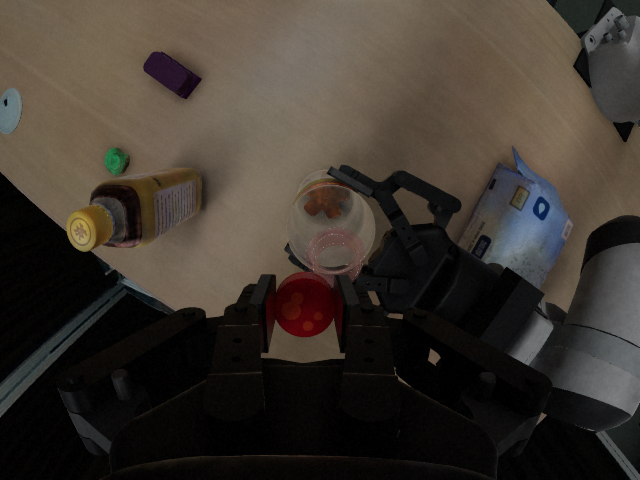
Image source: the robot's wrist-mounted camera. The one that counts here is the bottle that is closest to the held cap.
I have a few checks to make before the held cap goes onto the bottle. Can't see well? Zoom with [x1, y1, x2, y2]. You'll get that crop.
[230, 200, 400, 370]
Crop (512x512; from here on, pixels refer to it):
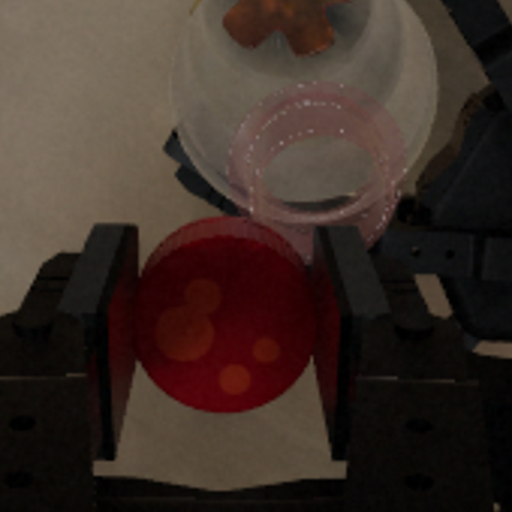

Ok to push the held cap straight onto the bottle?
Not yet. Tilt the held cap's tail end 2.2 degrees left and 10.6 degrees farther from the camera, pivoting on its leading end. Move the held cap 17.6 mm right and 14.4 mm closer to the camera. Then slide it straight on.
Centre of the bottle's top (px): [322, 199]
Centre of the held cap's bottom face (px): [224, 301]
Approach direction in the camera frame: [-0.03, -0.28, 0.96]
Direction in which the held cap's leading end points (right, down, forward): [-0.05, -0.09, 0.99]
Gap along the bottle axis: 6.5 mm
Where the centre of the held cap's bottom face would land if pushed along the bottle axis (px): [225, 284]
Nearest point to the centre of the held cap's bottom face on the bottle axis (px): [325, 213]
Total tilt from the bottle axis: 10.8 degrees
